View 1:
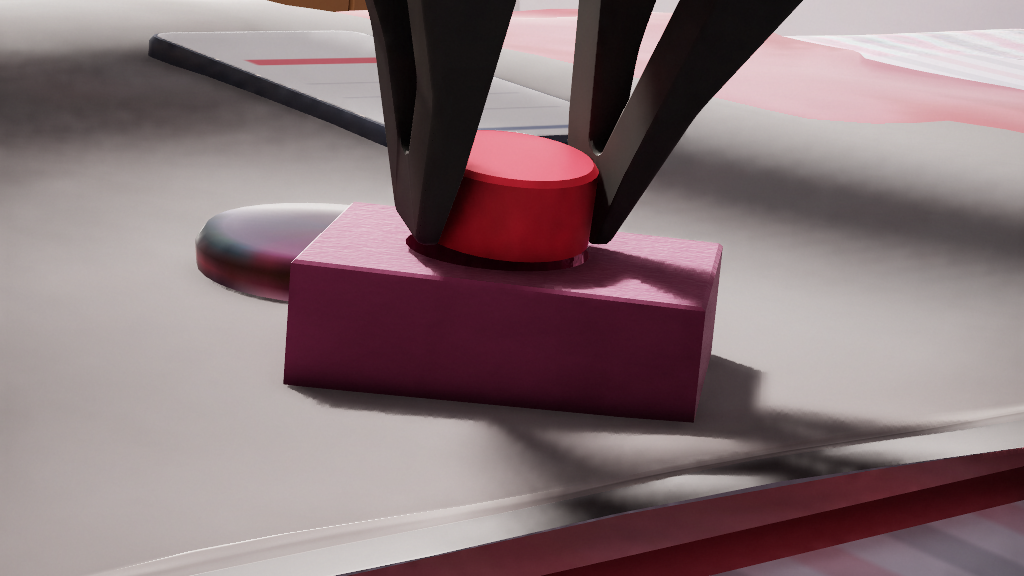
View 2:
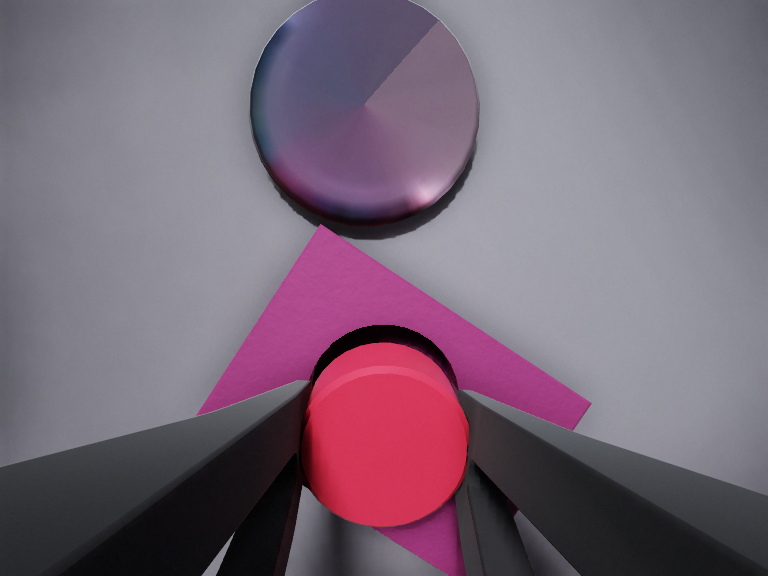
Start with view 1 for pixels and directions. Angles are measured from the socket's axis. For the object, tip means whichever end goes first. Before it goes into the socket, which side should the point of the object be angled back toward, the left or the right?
It should be angled back toward the right.
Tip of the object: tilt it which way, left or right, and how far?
3° to the right
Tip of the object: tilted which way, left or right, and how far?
3° to the left
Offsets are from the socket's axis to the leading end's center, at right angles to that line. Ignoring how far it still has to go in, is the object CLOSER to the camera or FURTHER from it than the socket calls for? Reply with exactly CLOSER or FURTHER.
CLOSER
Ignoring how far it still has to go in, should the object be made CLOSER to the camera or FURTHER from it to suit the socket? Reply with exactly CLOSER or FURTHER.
FURTHER
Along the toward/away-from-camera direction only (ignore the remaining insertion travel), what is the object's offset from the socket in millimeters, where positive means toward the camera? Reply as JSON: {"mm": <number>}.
{"mm": 1.7}
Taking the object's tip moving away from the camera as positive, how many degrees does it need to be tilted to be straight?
-5°
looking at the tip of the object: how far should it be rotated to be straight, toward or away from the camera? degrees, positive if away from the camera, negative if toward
-5°
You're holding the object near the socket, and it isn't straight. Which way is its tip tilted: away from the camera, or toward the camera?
away
